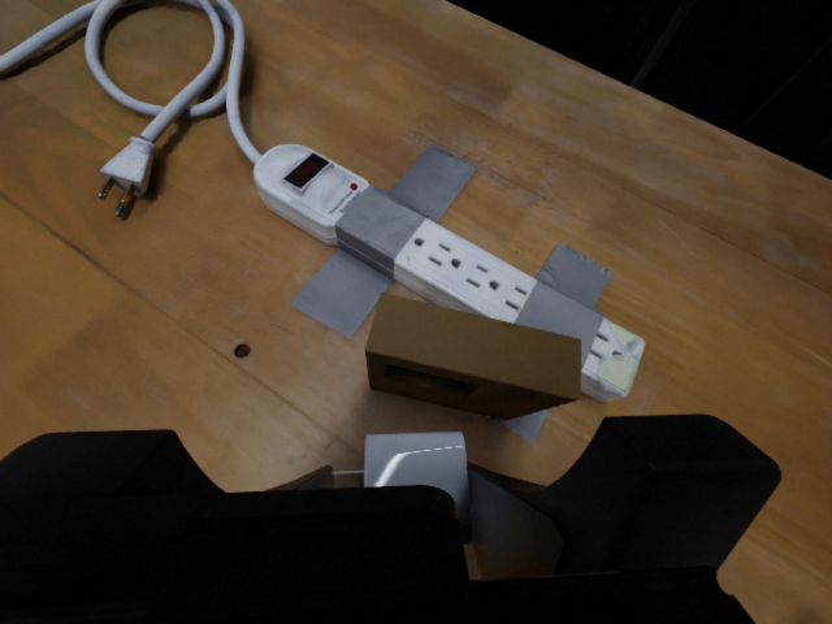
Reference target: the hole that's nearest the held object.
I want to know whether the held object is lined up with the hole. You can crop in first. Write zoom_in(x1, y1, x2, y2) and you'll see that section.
zoom_in(310, 320, 510, 520)
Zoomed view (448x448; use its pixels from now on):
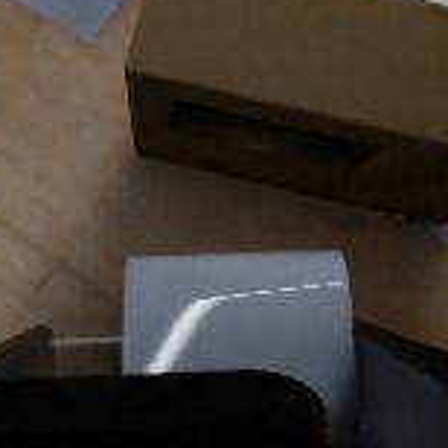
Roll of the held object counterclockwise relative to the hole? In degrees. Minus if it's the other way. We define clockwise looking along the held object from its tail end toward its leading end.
3.1
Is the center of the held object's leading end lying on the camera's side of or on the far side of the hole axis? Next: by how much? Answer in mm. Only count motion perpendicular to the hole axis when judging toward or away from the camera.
Hard to tell from this view: somewhere between 1.0 mm to the far side and 12.0 mm to the far side. A closer look or another angle would help.
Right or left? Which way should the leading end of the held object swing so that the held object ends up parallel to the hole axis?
right
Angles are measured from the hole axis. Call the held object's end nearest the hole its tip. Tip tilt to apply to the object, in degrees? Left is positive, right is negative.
-13.8°
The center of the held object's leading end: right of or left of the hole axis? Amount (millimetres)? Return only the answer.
2.3 mm left
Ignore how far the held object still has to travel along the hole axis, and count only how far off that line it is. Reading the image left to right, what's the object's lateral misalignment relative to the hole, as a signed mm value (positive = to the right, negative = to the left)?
-2.3 mm
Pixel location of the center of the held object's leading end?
(233, 254)
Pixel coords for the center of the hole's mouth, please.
(267, 138)
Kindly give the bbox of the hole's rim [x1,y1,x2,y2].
[168, 98, 384, 171]
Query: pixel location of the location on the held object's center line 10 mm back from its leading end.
(235, 308)
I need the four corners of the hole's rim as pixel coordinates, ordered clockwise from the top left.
(170, 98), (384, 147), (349, 171), (168, 129)
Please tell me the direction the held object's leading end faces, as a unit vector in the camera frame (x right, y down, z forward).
[-0.04, -0.92, 0.40]
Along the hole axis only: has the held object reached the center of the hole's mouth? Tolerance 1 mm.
no
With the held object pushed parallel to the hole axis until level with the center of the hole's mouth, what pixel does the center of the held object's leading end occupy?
(255, 141)
